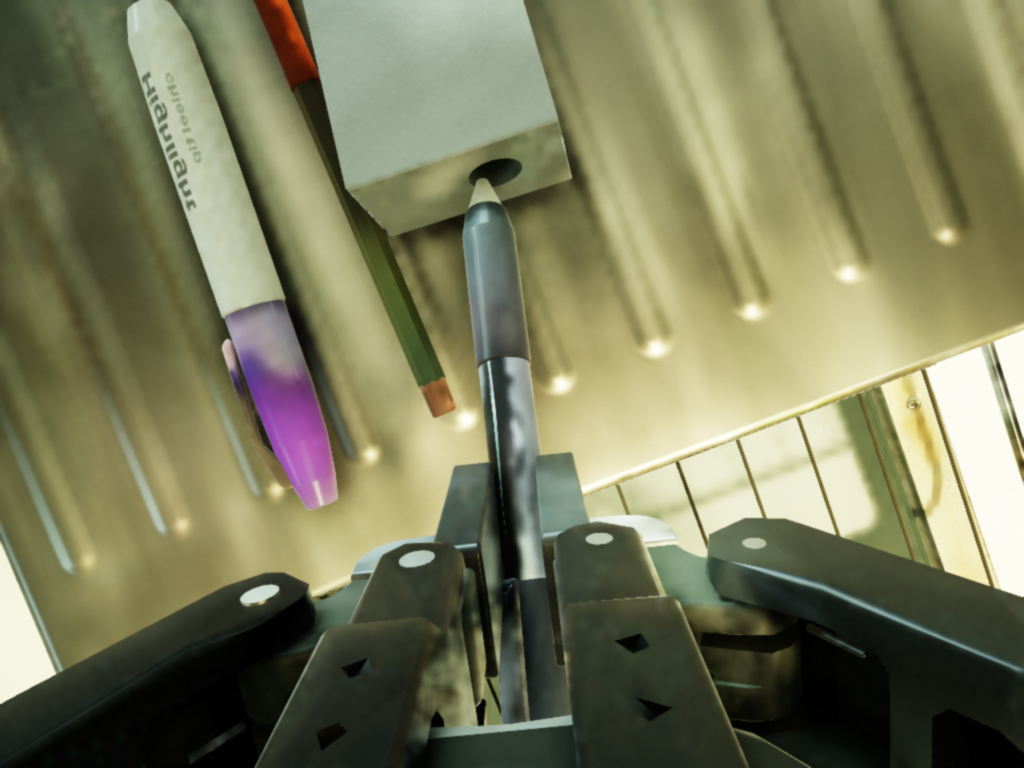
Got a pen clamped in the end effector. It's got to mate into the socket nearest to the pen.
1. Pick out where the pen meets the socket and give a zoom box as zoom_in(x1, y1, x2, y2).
zoom_in(360, 100, 620, 360)
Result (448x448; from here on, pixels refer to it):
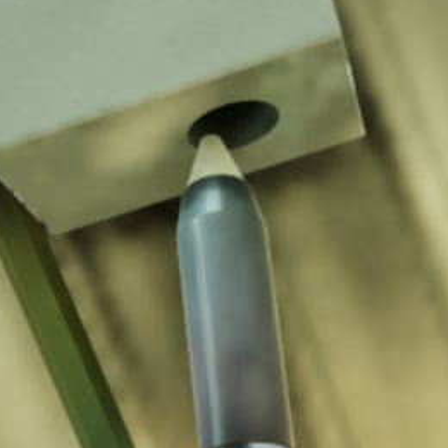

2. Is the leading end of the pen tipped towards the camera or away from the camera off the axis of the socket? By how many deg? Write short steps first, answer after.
If it were straight, the pen would be seen about 63° from end-on
It's seen about 55° from end-on
Its back end leans 63 - 55 = 8° towards the camera, so its leading end points away from the camera
Final answer: Away, 8°

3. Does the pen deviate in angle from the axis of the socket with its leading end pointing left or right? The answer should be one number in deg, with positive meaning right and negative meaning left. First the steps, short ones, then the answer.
Leading end at (210, 139)
30 mm back along its center line: (235, 351)
If it were straight, that would be at (269, 358)
The difference has a component of 30.2 px left
At about 8.27 px/mm, that's 30.2 / 8.27 = 3.7 mm
Its back end leans asin(3.7 / 30) = 7° that way, so its leading end points right
Final answer: 7

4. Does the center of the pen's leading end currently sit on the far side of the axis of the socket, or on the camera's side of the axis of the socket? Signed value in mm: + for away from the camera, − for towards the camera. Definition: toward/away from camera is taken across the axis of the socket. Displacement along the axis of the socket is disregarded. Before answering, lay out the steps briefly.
Leading end at (210, 139), socket at (233, 126)
Gap along the axis ≈ 0.6 mm
Pushed straight in, it lands at (209, 135)
Its miss has a component of 1.7 px away from the camera
Scale that way ≈ 3.68 px/mm
Offset = 1.7 / 3.68 = 0.5 mm
Final answer: 0.5
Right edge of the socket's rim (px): (279, 113)
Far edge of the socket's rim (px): (238, 147)
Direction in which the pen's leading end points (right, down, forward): [-0.11, -0.93, 0.34]
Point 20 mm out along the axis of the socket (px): (272, 270)
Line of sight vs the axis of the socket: 63°
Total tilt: 11°
